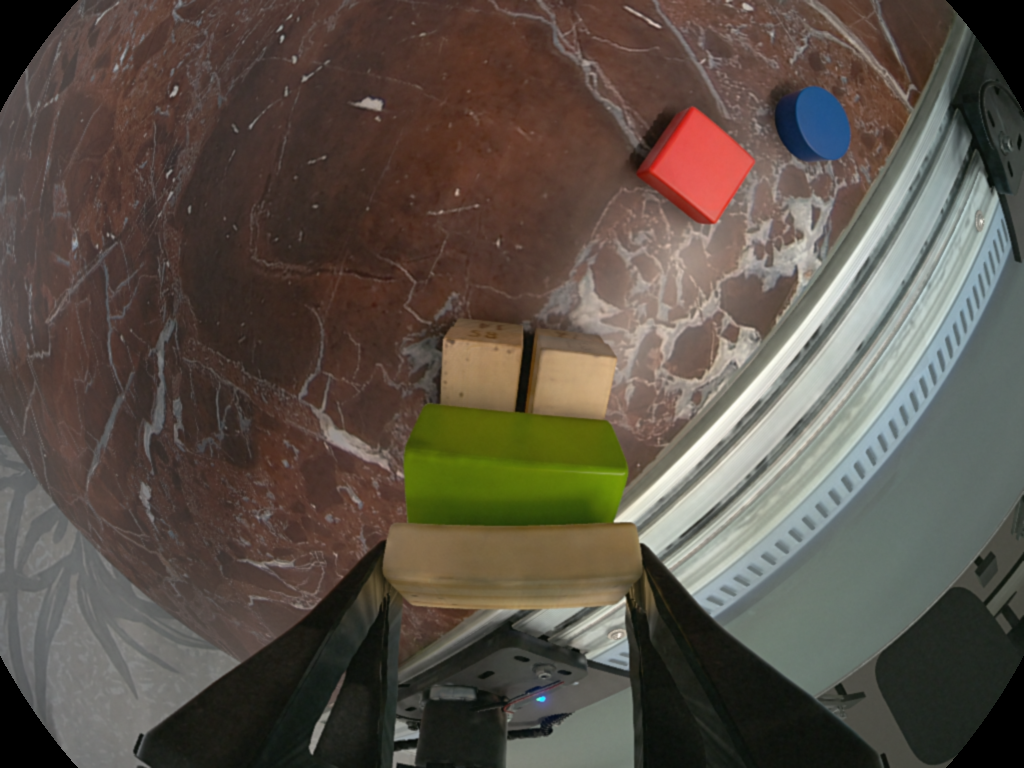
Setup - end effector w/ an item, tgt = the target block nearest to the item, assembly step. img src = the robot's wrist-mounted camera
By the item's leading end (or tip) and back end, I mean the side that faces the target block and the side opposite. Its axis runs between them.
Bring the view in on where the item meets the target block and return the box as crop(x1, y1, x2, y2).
crop(310, 338, 740, 768)
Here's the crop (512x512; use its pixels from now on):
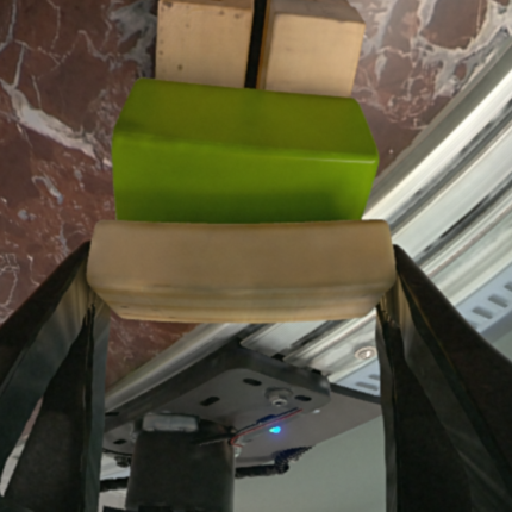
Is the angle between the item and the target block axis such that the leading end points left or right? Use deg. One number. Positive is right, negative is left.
-2
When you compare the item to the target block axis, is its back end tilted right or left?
Right
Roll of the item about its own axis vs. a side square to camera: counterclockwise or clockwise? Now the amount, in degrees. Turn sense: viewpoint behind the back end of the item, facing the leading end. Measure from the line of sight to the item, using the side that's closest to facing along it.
Counterclockwise, 1°
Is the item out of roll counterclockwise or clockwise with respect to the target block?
Counterclockwise
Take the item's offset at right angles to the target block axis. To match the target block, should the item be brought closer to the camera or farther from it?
Closer
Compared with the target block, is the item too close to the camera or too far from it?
Too far
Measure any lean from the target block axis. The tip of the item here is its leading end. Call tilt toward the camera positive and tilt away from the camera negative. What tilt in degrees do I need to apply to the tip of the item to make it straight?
-22°
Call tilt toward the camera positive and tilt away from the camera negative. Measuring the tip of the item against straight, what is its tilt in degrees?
+22°
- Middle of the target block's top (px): x=240, y=201
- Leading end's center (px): x=242, y=248
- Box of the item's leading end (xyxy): [94, 215, 389, 265]
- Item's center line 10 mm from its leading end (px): x=241, y=290
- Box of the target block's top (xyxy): [108, 133, 383, 251]
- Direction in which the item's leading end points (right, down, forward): [0.01, -0.70, 0.71]
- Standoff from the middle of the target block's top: 9.0 mm
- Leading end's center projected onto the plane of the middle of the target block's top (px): x=243, y=221
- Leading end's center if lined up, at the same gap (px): x=239, y=227
